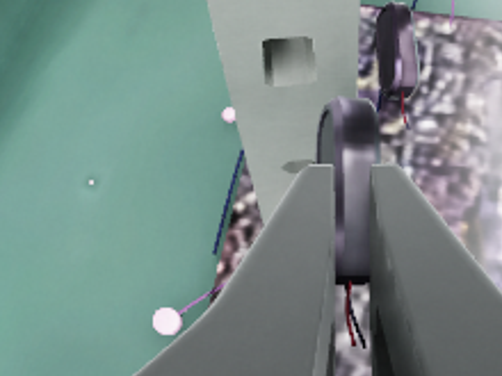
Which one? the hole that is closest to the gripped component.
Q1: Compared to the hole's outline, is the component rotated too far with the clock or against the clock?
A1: with

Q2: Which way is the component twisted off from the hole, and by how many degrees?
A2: Clockwise, 14°

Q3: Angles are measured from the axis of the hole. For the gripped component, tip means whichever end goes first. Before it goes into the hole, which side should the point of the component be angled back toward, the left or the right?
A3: It should be angled back toward the left.

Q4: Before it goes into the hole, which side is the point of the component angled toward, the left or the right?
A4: It's angled toward the right.

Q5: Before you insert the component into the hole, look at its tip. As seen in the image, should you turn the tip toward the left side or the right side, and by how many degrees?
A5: The left side, 6 degrees

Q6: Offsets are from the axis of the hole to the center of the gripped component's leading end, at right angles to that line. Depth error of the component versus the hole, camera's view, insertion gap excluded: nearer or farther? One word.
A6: farther

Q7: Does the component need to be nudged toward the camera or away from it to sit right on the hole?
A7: Toward it

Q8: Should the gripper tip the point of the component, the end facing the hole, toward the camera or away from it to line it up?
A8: Away from it

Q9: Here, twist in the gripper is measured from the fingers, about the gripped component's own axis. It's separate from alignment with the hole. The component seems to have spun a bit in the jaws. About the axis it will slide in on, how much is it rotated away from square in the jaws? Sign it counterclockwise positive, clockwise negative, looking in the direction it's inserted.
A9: -14°

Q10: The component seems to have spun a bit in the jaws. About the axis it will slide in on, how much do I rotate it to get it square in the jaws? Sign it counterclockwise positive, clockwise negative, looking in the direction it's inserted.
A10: 14°

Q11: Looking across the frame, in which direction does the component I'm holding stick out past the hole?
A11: To the right.
